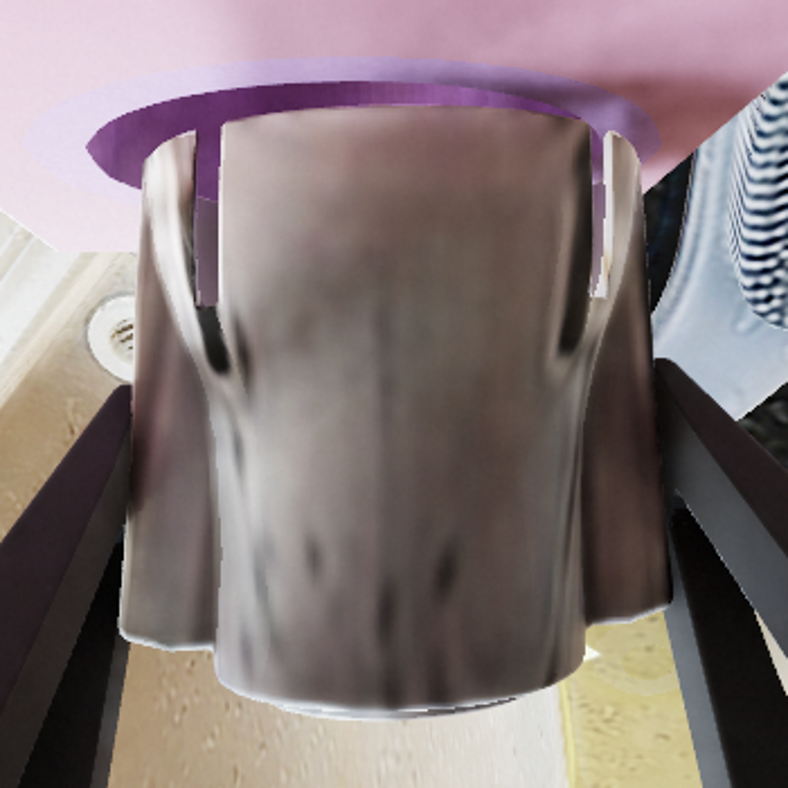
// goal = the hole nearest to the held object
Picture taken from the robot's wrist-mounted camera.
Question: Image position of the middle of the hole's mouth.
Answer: (350, 164)
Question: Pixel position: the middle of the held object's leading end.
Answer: (393, 169)
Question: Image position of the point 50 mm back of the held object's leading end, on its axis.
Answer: (409, 605)
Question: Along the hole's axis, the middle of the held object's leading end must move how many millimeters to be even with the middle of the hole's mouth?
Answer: 1.5 mm
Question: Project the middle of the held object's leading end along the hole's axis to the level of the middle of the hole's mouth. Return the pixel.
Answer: (393, 157)
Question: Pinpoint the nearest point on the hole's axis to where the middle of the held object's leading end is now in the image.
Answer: (350, 175)
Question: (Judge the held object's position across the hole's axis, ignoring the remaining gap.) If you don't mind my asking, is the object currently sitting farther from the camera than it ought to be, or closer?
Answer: closer
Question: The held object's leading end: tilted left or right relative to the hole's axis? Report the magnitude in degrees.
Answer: left, 1.2°
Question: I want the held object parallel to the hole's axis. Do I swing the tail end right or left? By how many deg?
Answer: left, 1.2°
